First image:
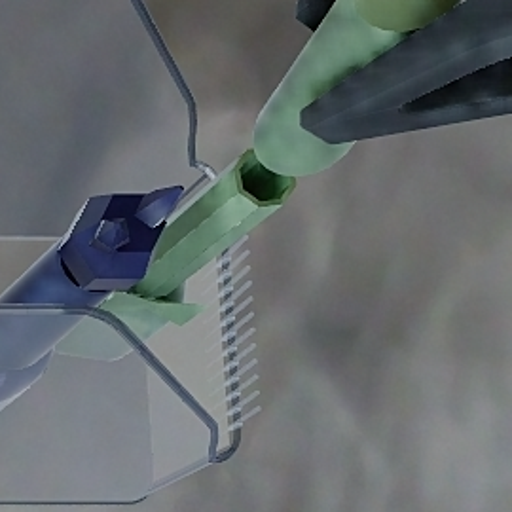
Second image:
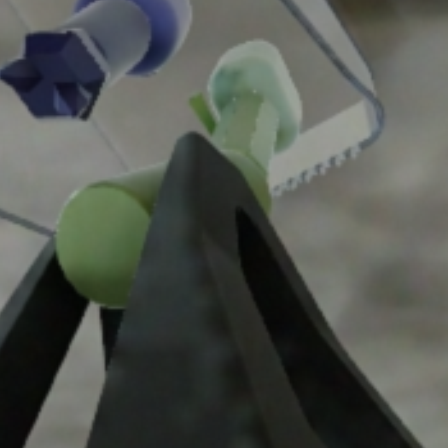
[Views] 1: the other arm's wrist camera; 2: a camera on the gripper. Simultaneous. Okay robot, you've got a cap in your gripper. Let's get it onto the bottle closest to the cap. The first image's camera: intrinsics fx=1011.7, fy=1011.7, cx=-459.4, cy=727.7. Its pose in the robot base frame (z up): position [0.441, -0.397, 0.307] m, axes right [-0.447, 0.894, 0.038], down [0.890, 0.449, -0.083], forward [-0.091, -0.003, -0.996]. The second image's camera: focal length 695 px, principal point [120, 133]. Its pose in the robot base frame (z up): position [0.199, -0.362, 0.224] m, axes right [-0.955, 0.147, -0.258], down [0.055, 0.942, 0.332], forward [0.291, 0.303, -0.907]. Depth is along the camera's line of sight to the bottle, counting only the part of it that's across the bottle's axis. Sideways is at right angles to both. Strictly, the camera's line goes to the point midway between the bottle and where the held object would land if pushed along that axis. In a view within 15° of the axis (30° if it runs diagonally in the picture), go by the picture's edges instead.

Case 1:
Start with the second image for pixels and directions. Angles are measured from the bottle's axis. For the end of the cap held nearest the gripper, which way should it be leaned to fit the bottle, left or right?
right
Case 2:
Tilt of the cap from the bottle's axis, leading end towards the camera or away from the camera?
away
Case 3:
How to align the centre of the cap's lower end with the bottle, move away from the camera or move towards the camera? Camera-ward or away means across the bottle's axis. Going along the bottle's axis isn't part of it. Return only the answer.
away
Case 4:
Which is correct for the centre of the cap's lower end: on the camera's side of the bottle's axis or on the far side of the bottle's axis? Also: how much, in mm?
2.2 mm to the camera's side
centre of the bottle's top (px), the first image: [265, 176]
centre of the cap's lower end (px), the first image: [303, 131]
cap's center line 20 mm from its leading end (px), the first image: [343, 76]
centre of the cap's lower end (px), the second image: [222, 199]
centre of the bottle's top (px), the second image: [232, 181]
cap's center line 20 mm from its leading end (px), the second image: [182, 215]
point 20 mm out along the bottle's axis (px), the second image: [221, 221]
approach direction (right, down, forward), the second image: [0.26, -0.33, 0.91]
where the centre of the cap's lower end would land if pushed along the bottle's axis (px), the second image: [230, 171]
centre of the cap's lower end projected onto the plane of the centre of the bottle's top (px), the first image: [255, 172]
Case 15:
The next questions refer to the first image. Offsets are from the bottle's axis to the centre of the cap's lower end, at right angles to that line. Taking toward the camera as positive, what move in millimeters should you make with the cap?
-1.1 mm
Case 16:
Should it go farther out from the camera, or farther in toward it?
Farther out from the camera, 1.1 mm.
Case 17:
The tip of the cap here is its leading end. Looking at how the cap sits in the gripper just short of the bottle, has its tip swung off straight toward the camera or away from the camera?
Its tip has swung 17.9° away from the camera.
